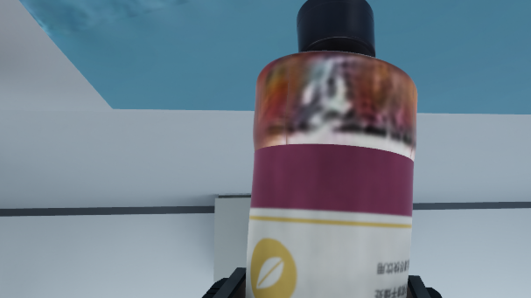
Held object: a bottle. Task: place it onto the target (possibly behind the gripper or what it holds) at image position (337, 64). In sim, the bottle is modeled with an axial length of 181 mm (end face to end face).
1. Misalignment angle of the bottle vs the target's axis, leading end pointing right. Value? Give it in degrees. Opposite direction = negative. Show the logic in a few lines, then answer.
Leading end at [337, 82]
50 mm back along its center line: [330, 207]
If it were straight, that would be at [342, 204]
The difference has a component of 12.9 px left
At about 2.55 px/mm, that's 12.9 / 2.55 = 5.1 mm
Its rear end leans asin(5.1 / 50) = 6° that way, so its leading end points right
Final answer: 6
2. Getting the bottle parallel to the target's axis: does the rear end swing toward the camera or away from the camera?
toward
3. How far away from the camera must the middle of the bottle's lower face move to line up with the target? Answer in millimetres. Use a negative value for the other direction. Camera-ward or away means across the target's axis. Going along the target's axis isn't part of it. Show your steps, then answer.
Leading end at [337, 82], target at [337, 64]
Gap along the axis ≈ 5.8 mm
Pushed straight on, it lands at [336, 69]
Its miss has a component of 4.8 px away from the camera
Scale that way ≈ 1.61 px/mm
Offset = 4.8 / 1.61 = 3.0 mm
Final answer: -3.0
